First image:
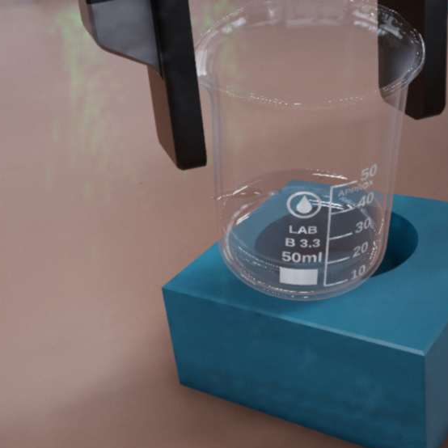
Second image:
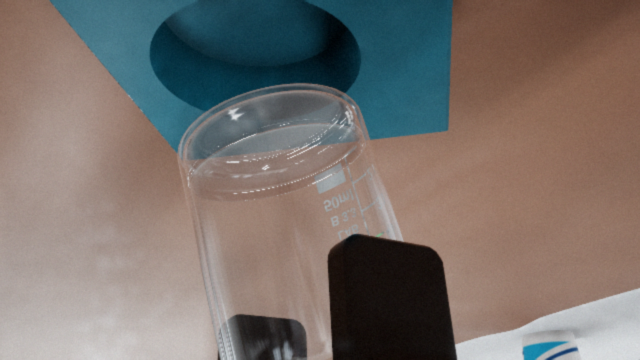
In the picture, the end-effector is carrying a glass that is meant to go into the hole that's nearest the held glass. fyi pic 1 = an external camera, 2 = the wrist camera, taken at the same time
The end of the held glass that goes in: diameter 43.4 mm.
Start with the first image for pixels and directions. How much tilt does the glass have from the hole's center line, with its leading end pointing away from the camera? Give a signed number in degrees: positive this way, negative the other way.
13.7
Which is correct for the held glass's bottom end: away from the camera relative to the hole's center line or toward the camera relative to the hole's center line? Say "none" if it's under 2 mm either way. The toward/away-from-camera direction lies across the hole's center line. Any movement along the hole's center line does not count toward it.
Toward
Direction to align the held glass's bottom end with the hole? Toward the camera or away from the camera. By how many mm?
12.4 mm away
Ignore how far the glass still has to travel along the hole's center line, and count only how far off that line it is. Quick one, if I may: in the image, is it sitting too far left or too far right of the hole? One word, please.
left
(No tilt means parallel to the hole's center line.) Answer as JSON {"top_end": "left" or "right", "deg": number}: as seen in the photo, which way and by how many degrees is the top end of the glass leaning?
{"top_end": "right", "deg": 6.2}
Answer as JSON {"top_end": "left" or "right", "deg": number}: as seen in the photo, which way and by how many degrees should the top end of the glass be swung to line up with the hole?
{"top_end": "left", "deg": 6.2}
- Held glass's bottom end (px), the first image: [300, 248]
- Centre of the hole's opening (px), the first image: [334, 240]
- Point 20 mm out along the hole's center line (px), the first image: [329, 174]
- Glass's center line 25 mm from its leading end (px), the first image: [303, 173]
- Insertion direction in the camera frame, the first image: [0.15, 0.88, 0.46]
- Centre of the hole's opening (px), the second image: [257, 66]
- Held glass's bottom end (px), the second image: [267, 124]
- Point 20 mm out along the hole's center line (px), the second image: [255, 148]
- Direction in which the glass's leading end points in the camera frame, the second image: [-0.27, -0.91, 0.32]
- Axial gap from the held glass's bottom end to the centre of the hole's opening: 5.2 mm
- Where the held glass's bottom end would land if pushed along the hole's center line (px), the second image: [267, 105]
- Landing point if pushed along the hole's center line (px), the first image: [302, 265]
